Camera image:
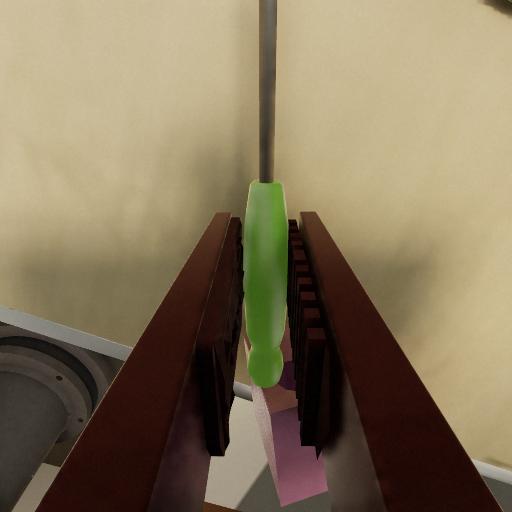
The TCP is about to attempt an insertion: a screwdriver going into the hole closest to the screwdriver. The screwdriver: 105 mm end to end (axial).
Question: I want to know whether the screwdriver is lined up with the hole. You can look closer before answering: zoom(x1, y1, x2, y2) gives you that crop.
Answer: zoom(120, 240, 380, 500)
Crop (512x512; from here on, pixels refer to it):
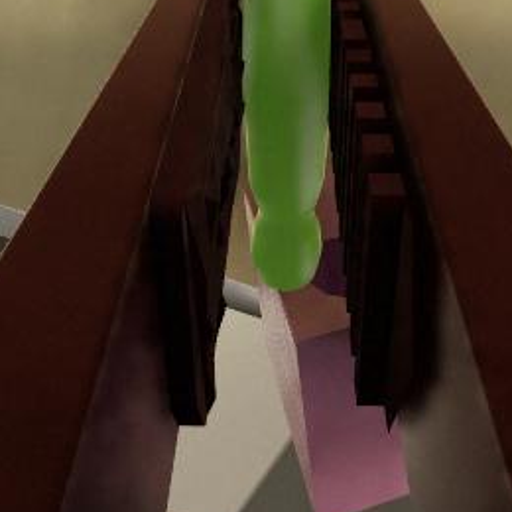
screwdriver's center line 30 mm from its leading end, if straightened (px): (264, 91)
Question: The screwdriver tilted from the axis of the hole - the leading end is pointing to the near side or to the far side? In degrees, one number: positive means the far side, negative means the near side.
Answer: 1
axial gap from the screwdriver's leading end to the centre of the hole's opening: 7.4 mm
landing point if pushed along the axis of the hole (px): (290, 304)
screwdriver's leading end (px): (285, 268)
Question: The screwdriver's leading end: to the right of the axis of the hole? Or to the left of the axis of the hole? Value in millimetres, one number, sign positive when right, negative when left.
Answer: -9.0
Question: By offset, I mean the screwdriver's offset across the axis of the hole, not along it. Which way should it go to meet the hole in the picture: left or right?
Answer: Right
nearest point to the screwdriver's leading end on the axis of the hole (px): (342, 229)
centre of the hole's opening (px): (344, 265)
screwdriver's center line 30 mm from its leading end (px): (287, 93)
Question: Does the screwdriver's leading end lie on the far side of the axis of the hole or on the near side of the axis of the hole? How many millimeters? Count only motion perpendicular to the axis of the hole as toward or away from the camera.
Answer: near side, 7.0 mm
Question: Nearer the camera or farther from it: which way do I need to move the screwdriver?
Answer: Farther from it.
